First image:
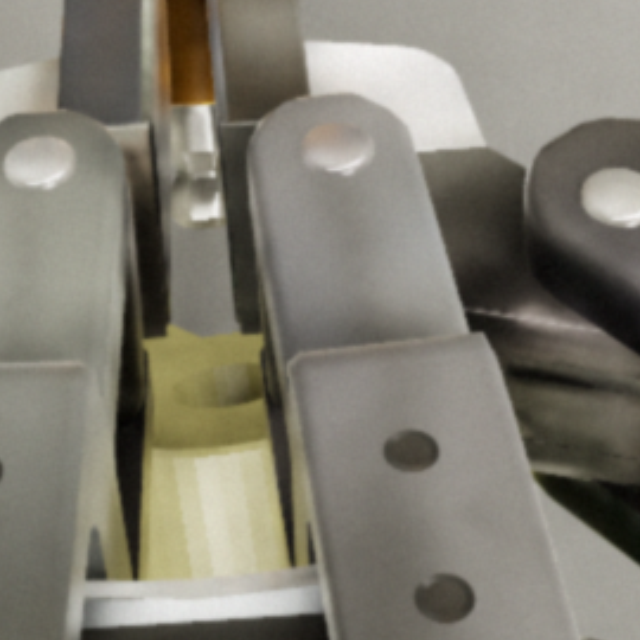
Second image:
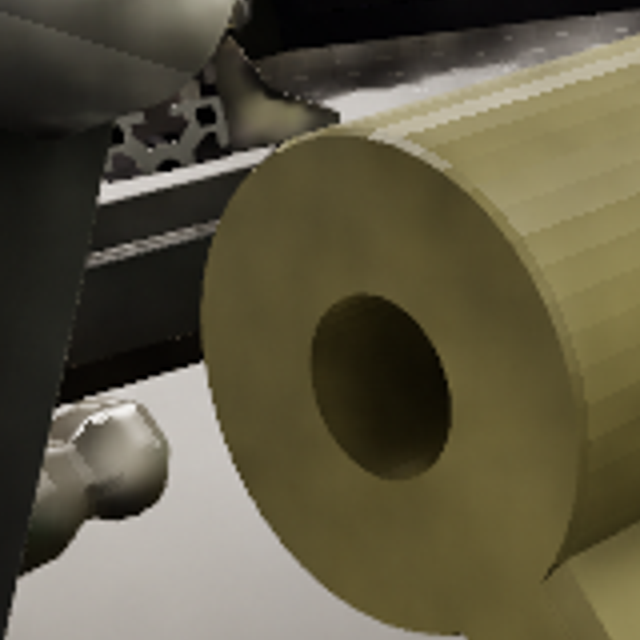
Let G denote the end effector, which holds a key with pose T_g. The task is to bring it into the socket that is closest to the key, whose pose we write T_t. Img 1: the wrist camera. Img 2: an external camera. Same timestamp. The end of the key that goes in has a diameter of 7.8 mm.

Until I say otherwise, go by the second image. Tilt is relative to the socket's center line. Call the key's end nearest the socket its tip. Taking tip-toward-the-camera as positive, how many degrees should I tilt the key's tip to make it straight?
-6 degrees
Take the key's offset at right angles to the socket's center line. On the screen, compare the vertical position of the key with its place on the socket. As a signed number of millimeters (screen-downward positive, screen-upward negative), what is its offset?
-2.1 mm
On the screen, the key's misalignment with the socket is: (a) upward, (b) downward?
(a) upward
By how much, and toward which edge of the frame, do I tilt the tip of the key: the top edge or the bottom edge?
4° toward the bottom edge
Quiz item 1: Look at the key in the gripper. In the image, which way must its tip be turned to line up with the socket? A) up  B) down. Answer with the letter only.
B
